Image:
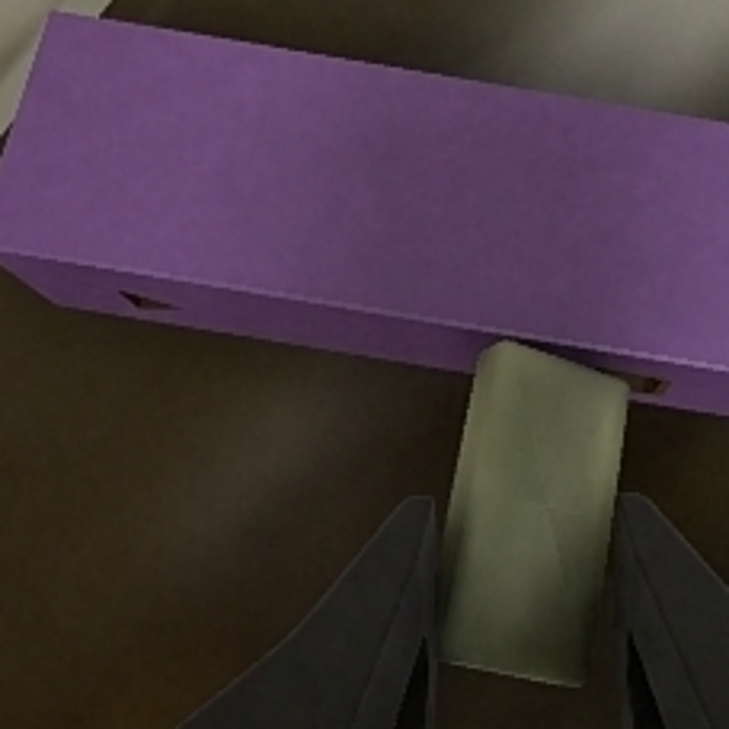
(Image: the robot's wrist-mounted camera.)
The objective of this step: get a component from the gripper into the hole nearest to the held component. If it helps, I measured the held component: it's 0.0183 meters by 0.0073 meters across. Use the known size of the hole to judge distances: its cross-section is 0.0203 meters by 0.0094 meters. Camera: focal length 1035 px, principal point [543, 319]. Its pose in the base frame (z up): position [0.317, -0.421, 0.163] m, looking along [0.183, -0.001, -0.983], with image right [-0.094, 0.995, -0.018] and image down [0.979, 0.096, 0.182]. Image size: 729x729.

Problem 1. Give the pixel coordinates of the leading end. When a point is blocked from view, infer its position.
[556, 364]

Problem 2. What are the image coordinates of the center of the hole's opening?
[580, 374]

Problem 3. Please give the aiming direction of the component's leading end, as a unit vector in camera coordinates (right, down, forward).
[0.16, -0.91, 0.37]

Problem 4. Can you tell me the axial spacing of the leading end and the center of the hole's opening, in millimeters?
1

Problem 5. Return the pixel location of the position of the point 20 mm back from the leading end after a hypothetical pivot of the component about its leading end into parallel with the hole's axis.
[530, 529]

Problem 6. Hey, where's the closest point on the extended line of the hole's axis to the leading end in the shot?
[579, 385]

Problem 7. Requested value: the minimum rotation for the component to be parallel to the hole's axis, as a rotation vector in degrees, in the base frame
[0, 6, 1]

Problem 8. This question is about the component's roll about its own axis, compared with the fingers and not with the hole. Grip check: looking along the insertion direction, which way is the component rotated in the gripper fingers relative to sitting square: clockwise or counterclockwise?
Clockwise

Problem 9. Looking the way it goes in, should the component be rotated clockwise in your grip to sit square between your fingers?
No

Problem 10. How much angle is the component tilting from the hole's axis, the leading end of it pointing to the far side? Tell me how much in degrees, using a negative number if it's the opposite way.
+6

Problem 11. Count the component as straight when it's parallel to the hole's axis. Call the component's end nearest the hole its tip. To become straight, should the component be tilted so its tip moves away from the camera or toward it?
It should be tilted so its tip moves toward the camera.

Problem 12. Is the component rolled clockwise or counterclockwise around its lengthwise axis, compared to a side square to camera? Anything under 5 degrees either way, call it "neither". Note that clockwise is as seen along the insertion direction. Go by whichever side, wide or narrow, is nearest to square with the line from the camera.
Clockwise

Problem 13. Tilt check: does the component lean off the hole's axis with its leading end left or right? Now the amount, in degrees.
0 degrees

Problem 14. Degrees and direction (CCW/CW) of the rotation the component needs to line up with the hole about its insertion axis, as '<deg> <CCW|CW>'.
24 CCW

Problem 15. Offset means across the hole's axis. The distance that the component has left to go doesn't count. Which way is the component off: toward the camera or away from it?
Toward the camera, 9 mm.

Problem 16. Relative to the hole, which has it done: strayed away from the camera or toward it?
toward

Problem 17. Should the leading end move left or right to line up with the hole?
Right

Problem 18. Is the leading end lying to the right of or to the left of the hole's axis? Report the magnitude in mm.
3 mm left

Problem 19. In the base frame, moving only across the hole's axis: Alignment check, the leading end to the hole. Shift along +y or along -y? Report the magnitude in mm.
3 mm +y

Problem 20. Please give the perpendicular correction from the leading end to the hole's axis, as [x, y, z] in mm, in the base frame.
[4.2, 3.4, -8.0]
